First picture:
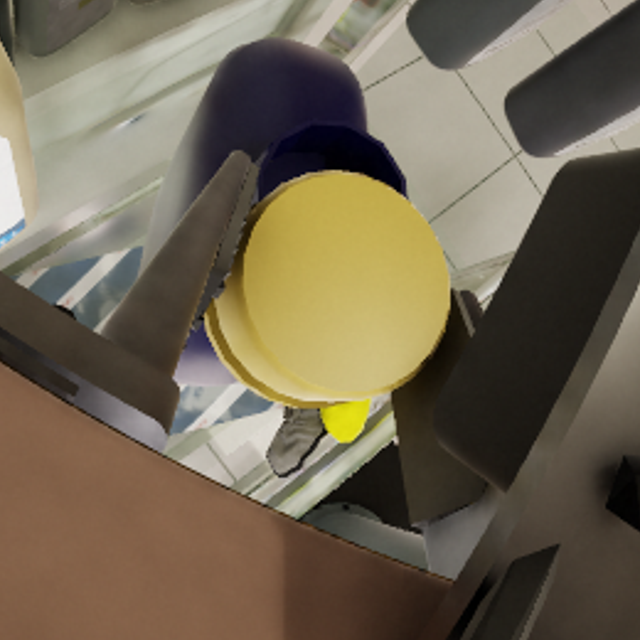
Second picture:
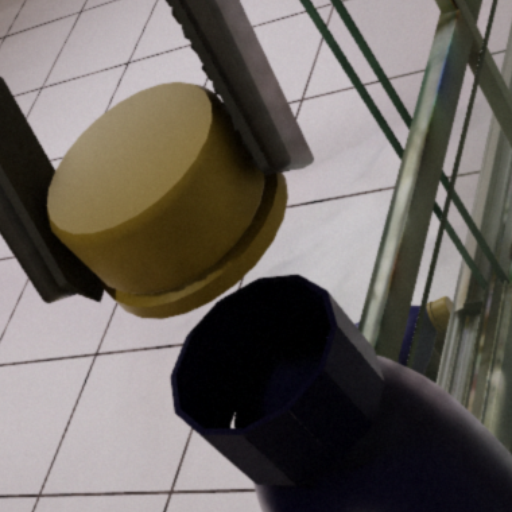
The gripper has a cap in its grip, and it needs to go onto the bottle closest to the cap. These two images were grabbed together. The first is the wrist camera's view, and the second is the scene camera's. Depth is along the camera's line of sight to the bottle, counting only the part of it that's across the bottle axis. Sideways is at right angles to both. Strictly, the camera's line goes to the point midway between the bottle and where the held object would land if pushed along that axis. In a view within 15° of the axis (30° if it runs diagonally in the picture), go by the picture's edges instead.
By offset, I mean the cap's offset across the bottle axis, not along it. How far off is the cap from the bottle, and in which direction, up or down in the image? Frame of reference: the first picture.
27.8 mm down
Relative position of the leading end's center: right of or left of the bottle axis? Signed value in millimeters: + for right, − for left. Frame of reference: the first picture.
-10.0
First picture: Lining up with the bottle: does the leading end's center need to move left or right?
right
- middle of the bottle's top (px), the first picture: (335, 195)
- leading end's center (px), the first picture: (307, 300)
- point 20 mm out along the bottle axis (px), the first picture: (369, 170)
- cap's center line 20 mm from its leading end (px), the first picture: (342, 285)
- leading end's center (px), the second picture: (196, 232)
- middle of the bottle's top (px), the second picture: (250, 351)
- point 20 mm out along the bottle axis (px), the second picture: (196, 294)
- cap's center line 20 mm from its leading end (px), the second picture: (141, 170)
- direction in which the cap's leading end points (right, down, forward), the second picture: [0.46, 0.55, 0.70]
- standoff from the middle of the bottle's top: 11.2 mm
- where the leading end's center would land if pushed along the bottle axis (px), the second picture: (224, 263)
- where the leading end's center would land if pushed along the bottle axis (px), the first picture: (291, 307)
